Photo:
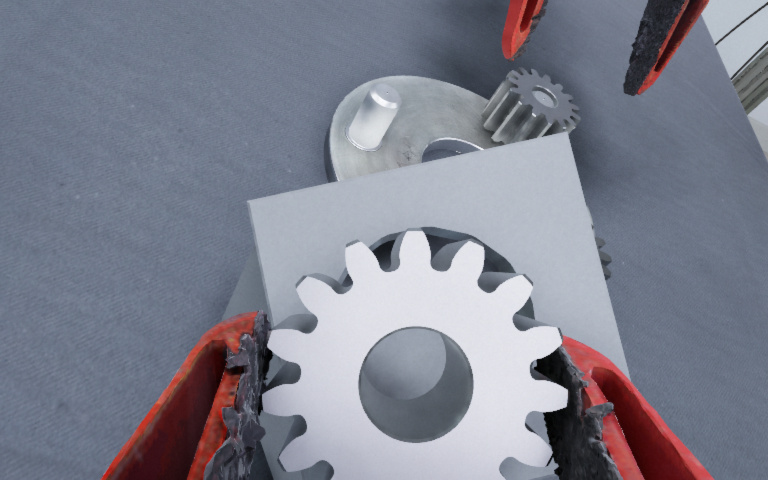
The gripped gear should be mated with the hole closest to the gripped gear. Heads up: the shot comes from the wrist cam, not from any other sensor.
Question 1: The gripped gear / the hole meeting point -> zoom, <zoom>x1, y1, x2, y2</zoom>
<zoom>200, 10, 670, 480</zoom>
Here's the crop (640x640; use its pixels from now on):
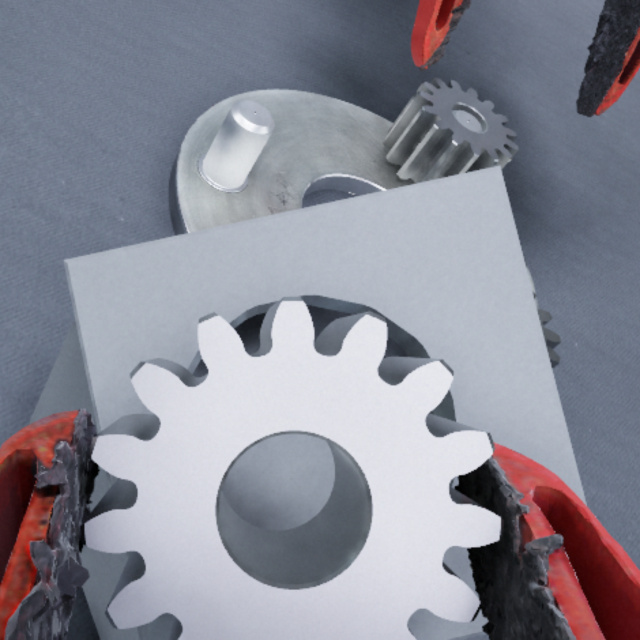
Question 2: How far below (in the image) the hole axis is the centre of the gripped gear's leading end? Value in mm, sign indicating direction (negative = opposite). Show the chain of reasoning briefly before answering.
Leading end at [277, 471], hole at [312, 441]
Gap along the axis ≈ 19.4 mm
Pushed straight in, it lands at [272, 459]
Its miss has a component of 18.5 px down in the image
Scale that way ≈ 6.6 px/mm
Offset = 18.5 / 6.6 = 2.8 mm
Final answer: 2.8
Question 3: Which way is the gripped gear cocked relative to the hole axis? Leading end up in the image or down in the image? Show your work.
Leading end at [277, 471]
20 mm back along its center line: [290, 500]
If it were straight, that would be at [283, 489]
The difference has a component of 11.1 px down in the image
At about 9.62 px/mm, that's 11.1 / 9.62 = 1.2 mm
Its rear end leans asin(1.2 / 20) = 3° that way, so its leading end points up in the image
Final answer: up
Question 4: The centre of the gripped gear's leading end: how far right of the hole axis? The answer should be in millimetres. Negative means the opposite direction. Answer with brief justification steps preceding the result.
Leading end at [277, 471], hole at [312, 441]
Gap along the axis ≈ 19.4 mm
Pushed straight in, it lands at [272, 459]
Its miss has a component of 40.2 px left
Scale that way ≈ 6.53 px/mm
Offset = 40.2 / 6.53 = 6.2 mm
Final answer: -6.2
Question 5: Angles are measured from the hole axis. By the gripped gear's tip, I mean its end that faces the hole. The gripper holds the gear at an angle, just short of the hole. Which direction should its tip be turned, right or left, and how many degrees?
Right, 2 degrees
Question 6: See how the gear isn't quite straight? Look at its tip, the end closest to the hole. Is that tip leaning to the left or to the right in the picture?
Left
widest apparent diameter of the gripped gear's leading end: 327 px
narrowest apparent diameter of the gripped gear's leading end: 323 px
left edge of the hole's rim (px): [165, 441]
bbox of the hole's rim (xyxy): [167, 297, 459, 590]
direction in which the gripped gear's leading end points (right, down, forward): [-0.04, 0.04, 1.00]
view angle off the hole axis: 5°
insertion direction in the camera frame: [0.00, 0.10, 1.00]
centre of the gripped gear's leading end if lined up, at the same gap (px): [324, 449]
